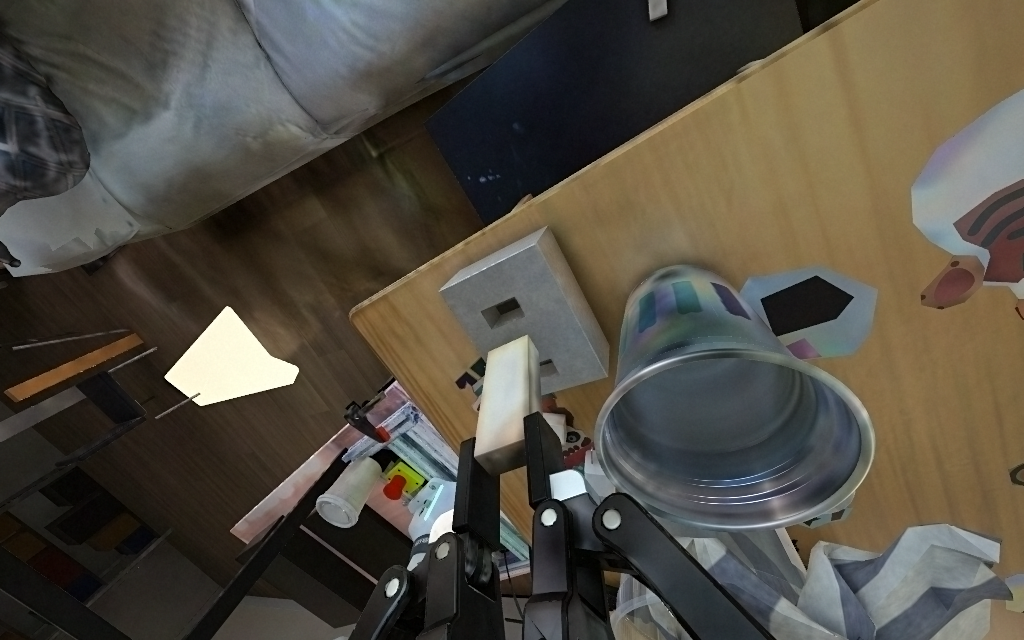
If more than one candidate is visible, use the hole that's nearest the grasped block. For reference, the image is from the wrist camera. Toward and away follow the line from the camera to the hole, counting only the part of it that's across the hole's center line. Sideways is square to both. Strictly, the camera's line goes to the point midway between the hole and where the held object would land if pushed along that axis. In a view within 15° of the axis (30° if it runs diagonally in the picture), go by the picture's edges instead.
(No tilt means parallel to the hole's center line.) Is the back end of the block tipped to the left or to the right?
right

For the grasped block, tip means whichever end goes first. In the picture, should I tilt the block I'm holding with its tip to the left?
No

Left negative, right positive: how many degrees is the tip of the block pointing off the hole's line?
-12°

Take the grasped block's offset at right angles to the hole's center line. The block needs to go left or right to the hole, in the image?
Left

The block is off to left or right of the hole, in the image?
Right
